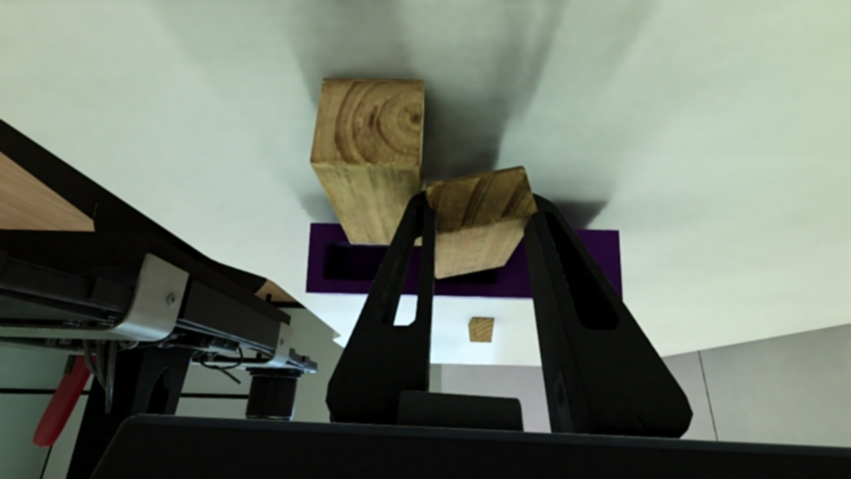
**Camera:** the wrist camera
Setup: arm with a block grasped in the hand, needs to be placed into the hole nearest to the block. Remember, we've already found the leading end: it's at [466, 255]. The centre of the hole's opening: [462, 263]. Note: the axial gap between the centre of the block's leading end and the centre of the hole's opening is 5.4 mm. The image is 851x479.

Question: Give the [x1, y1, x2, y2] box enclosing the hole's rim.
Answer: [426, 243, 497, 283]
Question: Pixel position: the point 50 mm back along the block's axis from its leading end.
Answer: [477, 210]
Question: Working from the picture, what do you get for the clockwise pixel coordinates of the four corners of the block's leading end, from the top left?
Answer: [427, 244], [496, 230], [505, 266], [435, 279]
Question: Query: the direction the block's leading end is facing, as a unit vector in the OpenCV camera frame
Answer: [0.02, 0.31, 0.95]
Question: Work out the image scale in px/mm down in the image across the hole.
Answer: 2.3
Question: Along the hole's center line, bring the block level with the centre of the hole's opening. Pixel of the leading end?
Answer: [465, 256]
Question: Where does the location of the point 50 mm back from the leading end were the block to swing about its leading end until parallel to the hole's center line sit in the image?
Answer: [482, 233]
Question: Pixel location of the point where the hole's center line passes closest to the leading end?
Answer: [463, 261]
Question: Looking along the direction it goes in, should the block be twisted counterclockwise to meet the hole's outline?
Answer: No.
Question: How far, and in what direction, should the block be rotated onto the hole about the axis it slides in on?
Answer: 12 degrees clockwise
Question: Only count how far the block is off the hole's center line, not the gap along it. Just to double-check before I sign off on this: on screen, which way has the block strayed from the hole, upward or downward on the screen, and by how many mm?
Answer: Upward, 2.9 mm
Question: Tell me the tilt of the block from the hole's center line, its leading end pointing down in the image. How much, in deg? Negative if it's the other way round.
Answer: 8
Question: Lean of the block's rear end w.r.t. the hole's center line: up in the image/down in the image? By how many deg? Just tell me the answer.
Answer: Up, 8 degrees
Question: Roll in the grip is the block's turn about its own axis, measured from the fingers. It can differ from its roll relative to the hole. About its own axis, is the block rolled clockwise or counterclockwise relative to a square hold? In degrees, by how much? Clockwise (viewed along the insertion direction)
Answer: Counterclockwise, 13 degrees
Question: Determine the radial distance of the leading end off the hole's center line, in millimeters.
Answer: 3.1 mm
